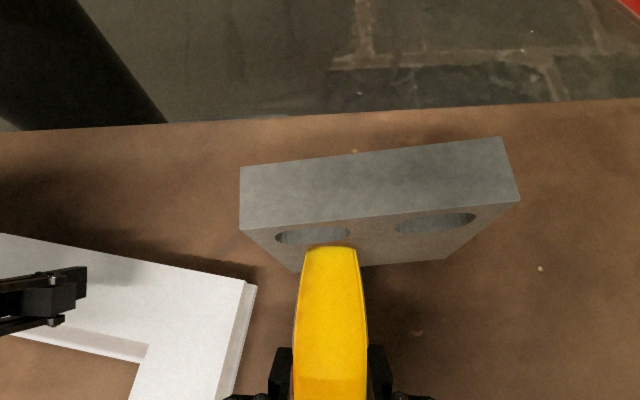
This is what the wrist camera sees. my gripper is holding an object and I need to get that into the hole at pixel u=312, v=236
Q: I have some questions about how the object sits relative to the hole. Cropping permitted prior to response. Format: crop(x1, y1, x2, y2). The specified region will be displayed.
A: crop(240, 120, 520, 400)
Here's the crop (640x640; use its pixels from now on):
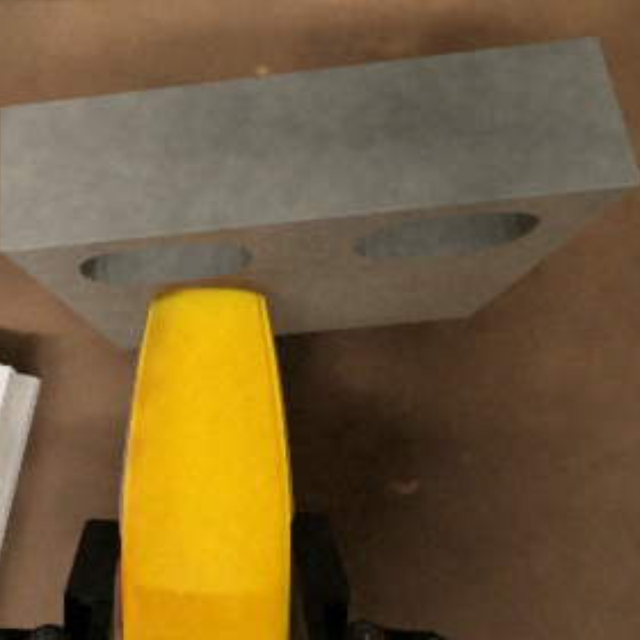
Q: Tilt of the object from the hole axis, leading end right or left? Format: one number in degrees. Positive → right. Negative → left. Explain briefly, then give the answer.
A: Leading end at [207, 291]
50 mm back along its center line: [206, 552]
If it were straight, that would be at [231, 550]
The difference has a component of 24.8 px left
At about 5.38 px/mm, that's 24.8 / 5.38 = 4.6 mm
Its back end leans asin(4.6 / 50) = 5° that way, so its leading end points right
Answer: 5
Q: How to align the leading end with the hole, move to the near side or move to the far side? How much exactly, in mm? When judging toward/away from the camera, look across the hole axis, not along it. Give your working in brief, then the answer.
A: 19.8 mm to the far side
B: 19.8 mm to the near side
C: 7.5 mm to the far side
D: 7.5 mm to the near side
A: Leading end at [207, 291], hole at [166, 265]
Gap along the axis ≈ 1.0 mm
Pushed straight in, it lands at [207, 286]
Its miss has a component of 24.0 px to the far side
Scale that way ≈ 1.21 px/mm
Offset = 24.0 / 1.21 = 19.8 mm
Answer: B
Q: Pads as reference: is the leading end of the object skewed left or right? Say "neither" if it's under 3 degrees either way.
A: neither
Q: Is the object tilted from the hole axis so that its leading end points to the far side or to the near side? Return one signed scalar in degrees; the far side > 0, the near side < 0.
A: 6
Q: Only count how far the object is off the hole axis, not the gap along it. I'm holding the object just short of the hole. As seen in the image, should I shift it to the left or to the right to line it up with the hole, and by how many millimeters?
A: To the left, 7.8 mm
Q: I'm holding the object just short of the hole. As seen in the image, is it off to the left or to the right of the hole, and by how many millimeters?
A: To the right, 7.8 mm
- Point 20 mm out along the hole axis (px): [174, 373]
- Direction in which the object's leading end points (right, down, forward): [0.02, -0.89, 0.46]
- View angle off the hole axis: 75 degrees
